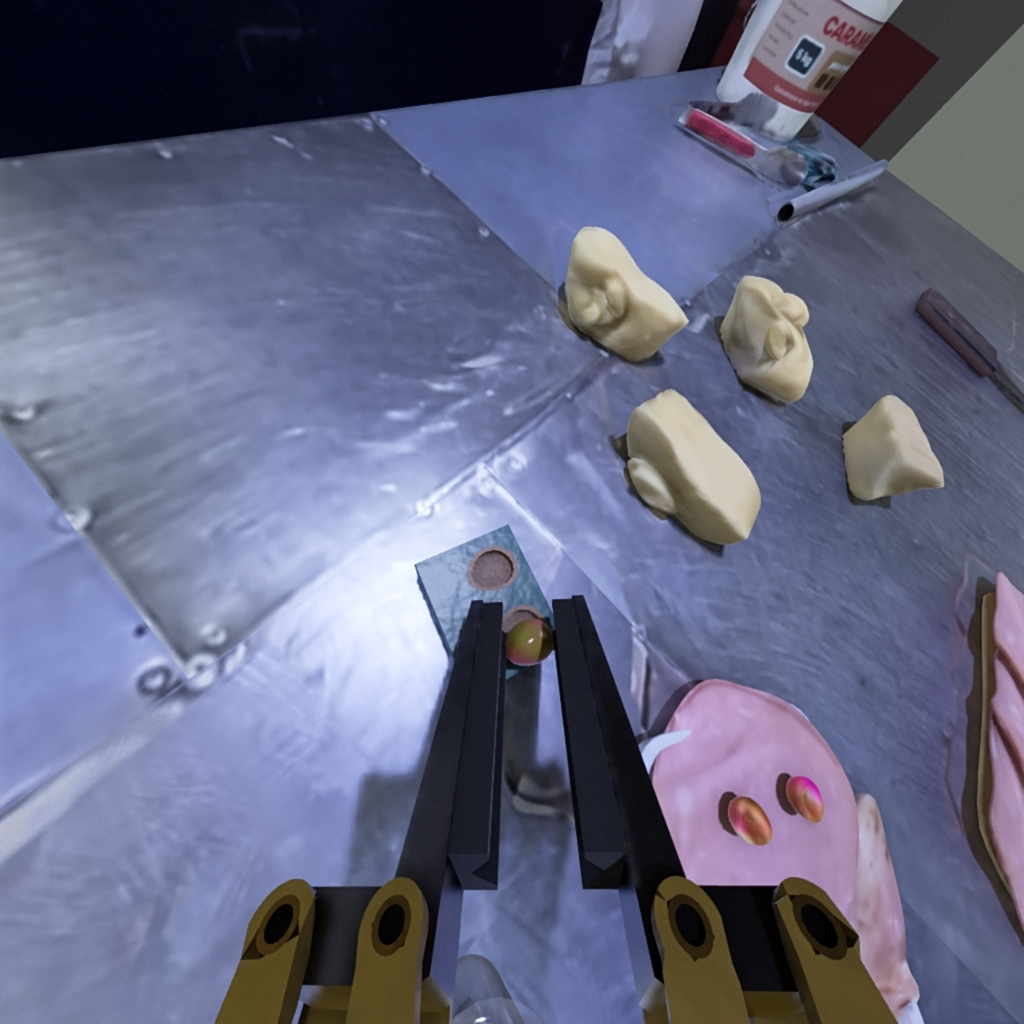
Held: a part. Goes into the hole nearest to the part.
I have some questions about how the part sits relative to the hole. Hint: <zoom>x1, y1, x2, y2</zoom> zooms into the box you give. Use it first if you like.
<zoom>450, 590, 560, 700</zoom>
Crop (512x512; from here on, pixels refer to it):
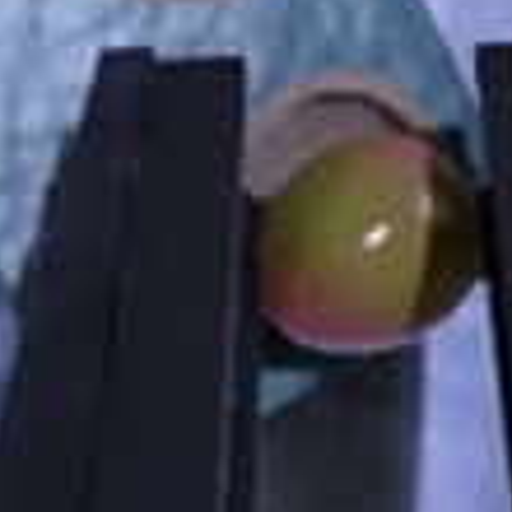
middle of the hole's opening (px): (334, 192)
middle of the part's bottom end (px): (363, 251)
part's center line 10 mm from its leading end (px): (392, 226)
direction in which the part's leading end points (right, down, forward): [-0.19, 0.54, 0.82]
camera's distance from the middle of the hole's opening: 16.3 cm
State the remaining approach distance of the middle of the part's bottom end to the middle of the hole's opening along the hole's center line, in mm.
Unclear from nearly end-on: probably 15 to 32 mm. A look from the side would settle it.
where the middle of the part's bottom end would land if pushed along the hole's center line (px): (294, 240)
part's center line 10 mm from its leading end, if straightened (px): (398, 256)
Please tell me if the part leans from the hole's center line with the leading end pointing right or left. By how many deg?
2.2 deg right
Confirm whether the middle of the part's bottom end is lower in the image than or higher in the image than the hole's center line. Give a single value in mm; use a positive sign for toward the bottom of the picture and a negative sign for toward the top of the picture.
4.5
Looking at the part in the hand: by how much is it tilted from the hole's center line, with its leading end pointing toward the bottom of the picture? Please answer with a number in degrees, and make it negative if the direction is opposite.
13.0
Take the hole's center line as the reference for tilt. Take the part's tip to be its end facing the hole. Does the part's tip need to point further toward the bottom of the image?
No
